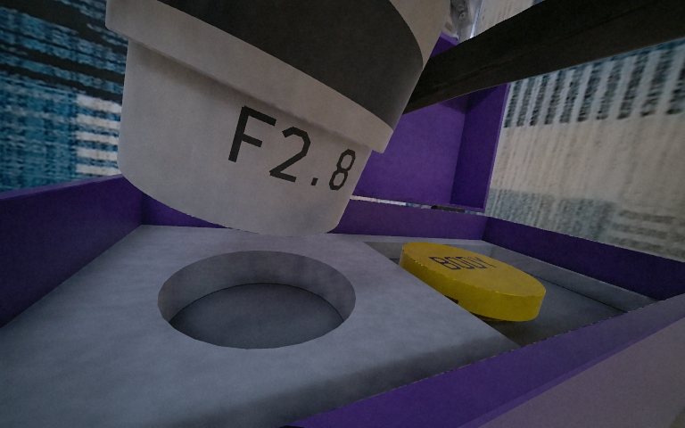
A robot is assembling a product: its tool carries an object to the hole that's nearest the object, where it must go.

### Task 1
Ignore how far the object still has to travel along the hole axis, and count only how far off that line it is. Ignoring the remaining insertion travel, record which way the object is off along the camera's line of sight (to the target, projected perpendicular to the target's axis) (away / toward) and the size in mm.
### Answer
Toward, 10 mm
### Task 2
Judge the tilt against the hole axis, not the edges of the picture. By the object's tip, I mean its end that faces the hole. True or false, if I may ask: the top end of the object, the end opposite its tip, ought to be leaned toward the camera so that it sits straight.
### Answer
False
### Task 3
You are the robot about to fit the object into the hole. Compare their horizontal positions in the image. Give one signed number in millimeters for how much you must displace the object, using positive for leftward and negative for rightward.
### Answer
-8 mm
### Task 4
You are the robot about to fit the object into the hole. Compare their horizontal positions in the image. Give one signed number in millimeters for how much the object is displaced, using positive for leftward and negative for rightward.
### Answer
+8 mm
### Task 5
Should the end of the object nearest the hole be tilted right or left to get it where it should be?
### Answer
right
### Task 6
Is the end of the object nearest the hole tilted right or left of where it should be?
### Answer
left
